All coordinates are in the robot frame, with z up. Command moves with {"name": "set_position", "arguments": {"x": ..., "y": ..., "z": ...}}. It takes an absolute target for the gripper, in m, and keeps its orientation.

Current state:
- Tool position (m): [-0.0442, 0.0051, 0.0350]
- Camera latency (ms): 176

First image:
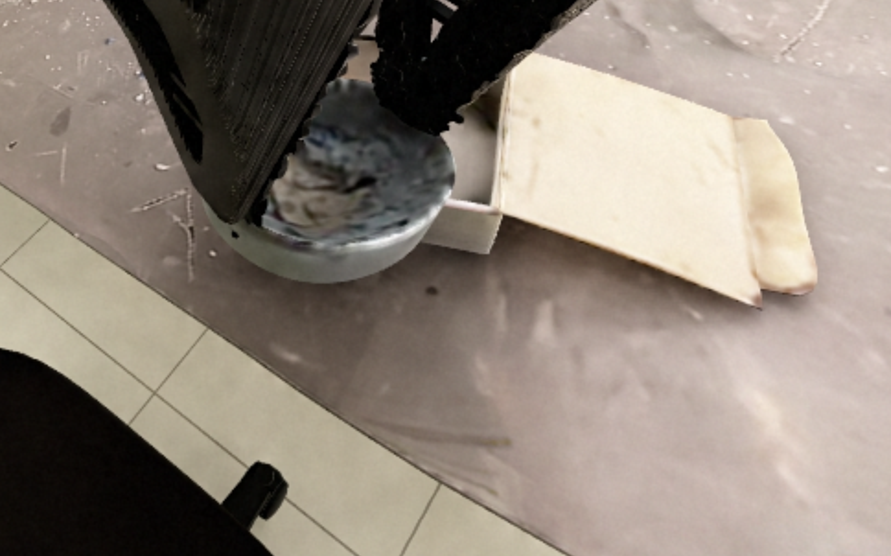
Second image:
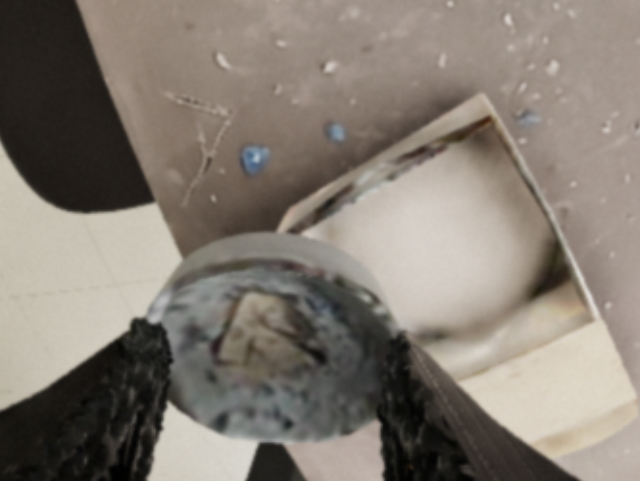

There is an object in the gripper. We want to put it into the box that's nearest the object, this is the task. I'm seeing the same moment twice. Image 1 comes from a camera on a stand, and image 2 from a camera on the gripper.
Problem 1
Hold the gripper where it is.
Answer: {"name": "set_position", "arguments": {"x": -0.0442, "y": 0.0051, "z": 0.0350}}
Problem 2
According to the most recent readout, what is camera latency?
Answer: 176 ms
